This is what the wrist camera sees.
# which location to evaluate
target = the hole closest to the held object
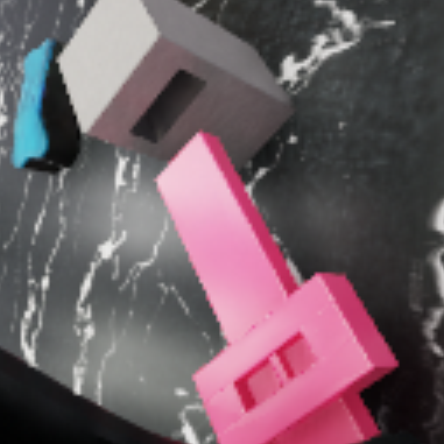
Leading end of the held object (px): (185, 158)
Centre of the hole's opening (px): (168, 107)
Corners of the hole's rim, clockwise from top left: (179, 67), (208, 82), (157, 143), (128, 133)
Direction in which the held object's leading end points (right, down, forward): [-0.41, -0.76, 0.50]
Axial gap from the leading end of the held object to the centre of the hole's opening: 15.4 mm
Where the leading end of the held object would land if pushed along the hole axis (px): (170, 128)
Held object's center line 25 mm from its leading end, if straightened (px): (211, 212)
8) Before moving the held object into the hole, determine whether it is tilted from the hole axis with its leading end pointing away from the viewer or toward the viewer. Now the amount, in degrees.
5° toward
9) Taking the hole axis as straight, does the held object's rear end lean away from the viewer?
Yes
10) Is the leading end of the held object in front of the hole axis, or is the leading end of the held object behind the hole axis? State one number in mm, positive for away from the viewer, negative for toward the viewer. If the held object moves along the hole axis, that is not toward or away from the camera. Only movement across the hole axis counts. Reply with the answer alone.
9.4
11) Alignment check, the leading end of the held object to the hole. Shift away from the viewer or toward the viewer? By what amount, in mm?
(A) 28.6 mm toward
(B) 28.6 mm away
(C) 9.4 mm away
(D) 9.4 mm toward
D
